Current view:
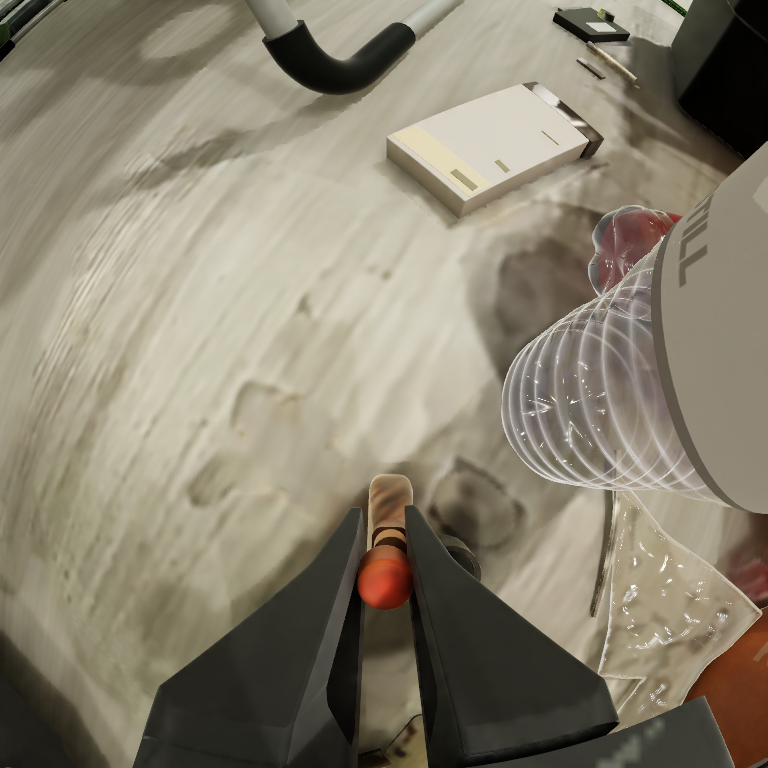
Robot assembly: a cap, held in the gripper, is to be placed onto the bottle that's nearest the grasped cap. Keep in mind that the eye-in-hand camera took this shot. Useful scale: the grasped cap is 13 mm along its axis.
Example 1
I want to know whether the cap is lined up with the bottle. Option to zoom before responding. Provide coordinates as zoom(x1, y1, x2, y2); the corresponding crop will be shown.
zoom(330, 530, 430, 630)
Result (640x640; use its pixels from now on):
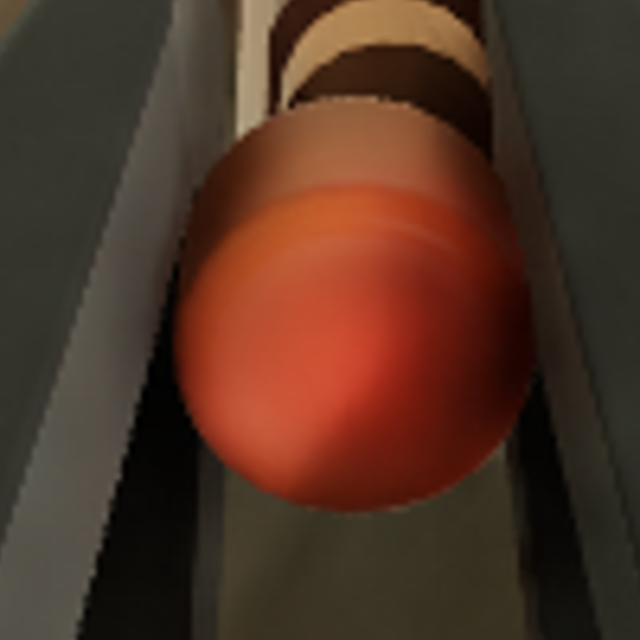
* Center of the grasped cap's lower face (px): (352, 246)
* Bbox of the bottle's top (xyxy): [273, 41, 505, 258]
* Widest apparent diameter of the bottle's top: 232 px
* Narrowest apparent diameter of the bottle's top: 216 px
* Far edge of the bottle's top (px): (391, 260)
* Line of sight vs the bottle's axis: 15°
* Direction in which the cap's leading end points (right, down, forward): [0.00, 0.16, 0.99]
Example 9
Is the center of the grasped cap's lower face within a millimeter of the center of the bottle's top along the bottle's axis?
No
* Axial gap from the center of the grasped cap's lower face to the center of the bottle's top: 6.8 mm
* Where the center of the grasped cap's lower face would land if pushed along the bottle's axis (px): (353, 197)
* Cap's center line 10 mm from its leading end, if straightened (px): (351, 332)
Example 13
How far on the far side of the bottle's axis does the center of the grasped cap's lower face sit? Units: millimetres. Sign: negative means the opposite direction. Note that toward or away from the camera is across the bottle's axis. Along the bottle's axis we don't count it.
1.9
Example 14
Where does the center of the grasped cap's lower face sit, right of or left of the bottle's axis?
Left
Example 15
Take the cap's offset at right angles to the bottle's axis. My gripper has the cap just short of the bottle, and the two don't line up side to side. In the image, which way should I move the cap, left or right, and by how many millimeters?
Right, 1.5 mm
